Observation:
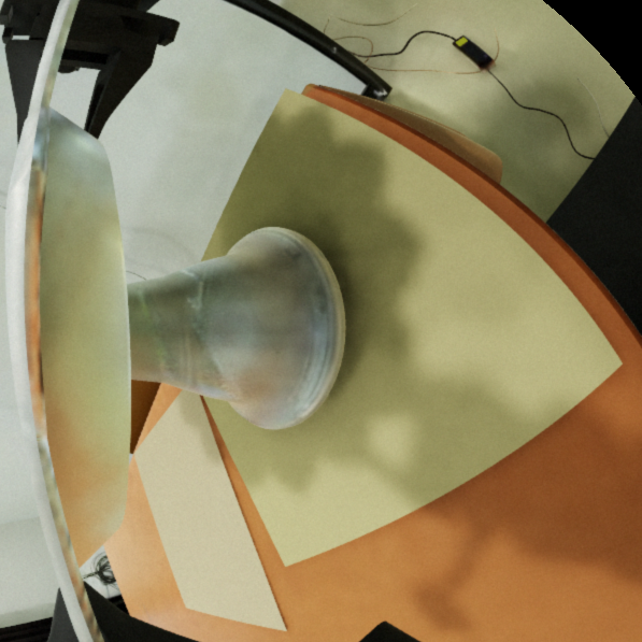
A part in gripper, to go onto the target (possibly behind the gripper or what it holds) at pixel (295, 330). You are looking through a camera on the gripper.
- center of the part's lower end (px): (266, 328)
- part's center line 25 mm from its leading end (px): (237, 328)
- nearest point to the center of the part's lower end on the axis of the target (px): (283, 330)
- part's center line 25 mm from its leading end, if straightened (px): (237, 328)
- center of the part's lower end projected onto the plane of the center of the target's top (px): (278, 328)
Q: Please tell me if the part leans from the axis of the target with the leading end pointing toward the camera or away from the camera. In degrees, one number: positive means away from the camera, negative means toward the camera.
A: -1
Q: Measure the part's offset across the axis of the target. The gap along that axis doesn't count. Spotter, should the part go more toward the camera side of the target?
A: Yes
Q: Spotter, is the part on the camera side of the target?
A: No
